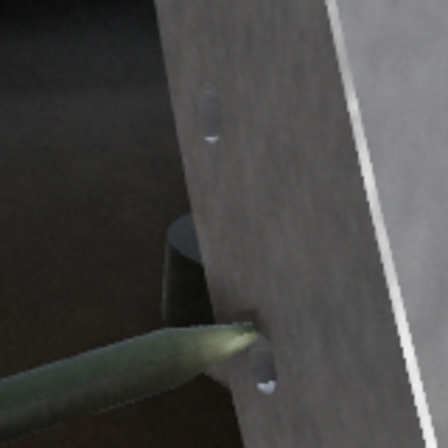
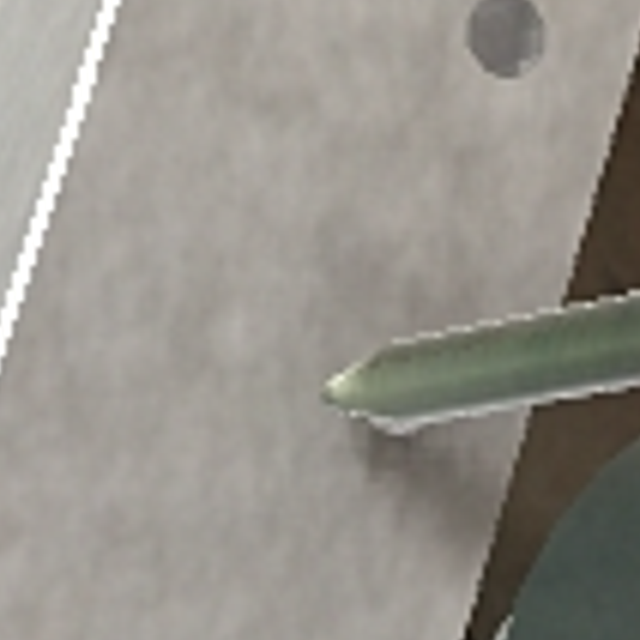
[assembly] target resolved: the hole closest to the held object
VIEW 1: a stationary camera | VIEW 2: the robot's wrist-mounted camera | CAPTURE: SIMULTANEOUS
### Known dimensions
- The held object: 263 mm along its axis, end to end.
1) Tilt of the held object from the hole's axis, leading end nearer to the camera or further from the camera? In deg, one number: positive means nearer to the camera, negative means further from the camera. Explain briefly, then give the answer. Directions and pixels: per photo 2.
Leading end at [333, 395]
30 mm back along its center line: [584, 349]
If it were straight, that would be at [517, 359]
The difference has a component of 70.0 px further from the camera
At about 13.7 px/mm, that's 70.0 / 13.7 = 5.1 mm
Its rear end leans asin(5.1 / 30) = 10° that way, so its leading end points nearer to the camera
=> 10
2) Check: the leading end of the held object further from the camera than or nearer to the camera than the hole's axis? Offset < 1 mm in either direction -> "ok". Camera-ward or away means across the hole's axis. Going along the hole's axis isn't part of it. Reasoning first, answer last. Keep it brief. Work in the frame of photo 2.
Photo 2: leading end at [333, 395], hole at [398, 389]
Photo 1: leading end at [253, 332], hole at [262, 363]
Let g be the gap along the axis, d the offset away from photo 2's camera, and s the offset downward in photo 2
s ≈ -0.4 mm
In photo 2 it looks -4.6 mm out along the axis: 0.42 g + 0.91 d = -4.6
In photo 1 it looks 0.3 mm out along the axis: 0.91 g + 0.34 d + 0.23 s = 0.3
Solving: g = 2.8 mm, d = -6.3 mm
=> Nearer
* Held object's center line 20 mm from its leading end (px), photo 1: [64, 391]
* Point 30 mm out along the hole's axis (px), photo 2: [585, 352]
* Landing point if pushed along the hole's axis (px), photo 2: [318, 399]
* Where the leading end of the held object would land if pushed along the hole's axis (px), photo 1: [277, 328]
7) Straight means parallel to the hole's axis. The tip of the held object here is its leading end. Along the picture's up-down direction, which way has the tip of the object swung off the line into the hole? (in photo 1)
Upward
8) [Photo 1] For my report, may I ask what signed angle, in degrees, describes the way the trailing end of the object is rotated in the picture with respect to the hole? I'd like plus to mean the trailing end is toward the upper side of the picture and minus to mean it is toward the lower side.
-5°
